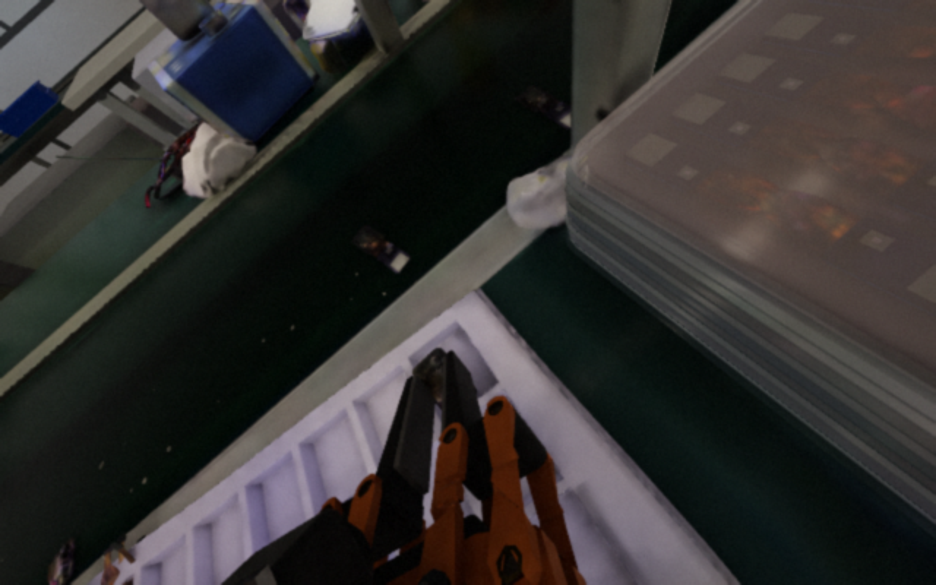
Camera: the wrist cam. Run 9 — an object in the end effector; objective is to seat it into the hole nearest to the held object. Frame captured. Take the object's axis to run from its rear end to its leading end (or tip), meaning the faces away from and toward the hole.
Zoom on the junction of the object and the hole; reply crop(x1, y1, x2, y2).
crop(310, 230, 580, 500)
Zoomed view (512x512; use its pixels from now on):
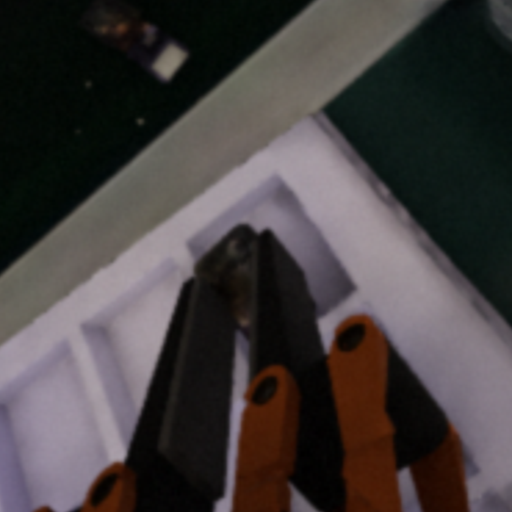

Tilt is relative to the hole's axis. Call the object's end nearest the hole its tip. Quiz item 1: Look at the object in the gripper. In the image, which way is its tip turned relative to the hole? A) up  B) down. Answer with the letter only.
A

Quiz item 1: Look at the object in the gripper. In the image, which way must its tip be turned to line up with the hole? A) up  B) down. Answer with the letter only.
B

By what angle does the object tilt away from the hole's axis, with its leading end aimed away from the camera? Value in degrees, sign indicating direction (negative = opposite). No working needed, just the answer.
+14.3

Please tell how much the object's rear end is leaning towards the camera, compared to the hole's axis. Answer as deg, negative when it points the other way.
+14.3

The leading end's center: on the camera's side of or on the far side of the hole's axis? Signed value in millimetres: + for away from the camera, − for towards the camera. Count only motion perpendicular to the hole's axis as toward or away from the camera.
-4.4

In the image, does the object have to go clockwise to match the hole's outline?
Yes.
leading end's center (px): [254, 287]
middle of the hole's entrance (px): [264, 263]
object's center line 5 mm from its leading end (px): [250, 291]
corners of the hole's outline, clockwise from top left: [184, 242], [277, 169], [358, 289], [250, 372]
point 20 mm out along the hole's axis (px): [241, 256]
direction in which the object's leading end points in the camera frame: [0.16, 0.06, 0.99]

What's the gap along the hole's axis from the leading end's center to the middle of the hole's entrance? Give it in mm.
Can't tell exactly from this far: probably 10 to 30 mm. A closer look would help.
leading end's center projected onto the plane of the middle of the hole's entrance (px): [269, 290]
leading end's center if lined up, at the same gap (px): [250, 259]
